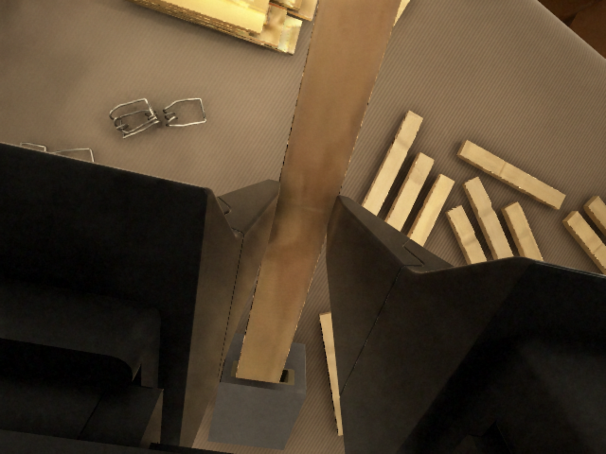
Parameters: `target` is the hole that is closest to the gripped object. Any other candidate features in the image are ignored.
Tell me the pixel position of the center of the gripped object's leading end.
x=257, y=377
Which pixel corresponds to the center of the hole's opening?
x=263, y=372
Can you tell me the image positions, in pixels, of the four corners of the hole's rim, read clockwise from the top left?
x=239, y=362, x=288, y=370, x=288, y=383, x=237, y=375
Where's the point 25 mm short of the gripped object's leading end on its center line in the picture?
x=268, y=338
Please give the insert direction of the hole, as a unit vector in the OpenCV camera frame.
[-0.25, 0.85, 0.47]
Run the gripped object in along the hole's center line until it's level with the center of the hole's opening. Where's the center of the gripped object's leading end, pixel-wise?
x=256, y=382
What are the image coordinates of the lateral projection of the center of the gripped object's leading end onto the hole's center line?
x=264, y=368
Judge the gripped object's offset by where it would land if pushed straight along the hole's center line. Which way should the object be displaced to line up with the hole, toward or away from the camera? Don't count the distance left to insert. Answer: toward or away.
away
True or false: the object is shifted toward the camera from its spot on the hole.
True
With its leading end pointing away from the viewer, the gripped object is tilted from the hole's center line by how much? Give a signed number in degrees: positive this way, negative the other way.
-1
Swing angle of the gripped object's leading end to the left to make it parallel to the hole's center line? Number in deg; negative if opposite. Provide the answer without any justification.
1
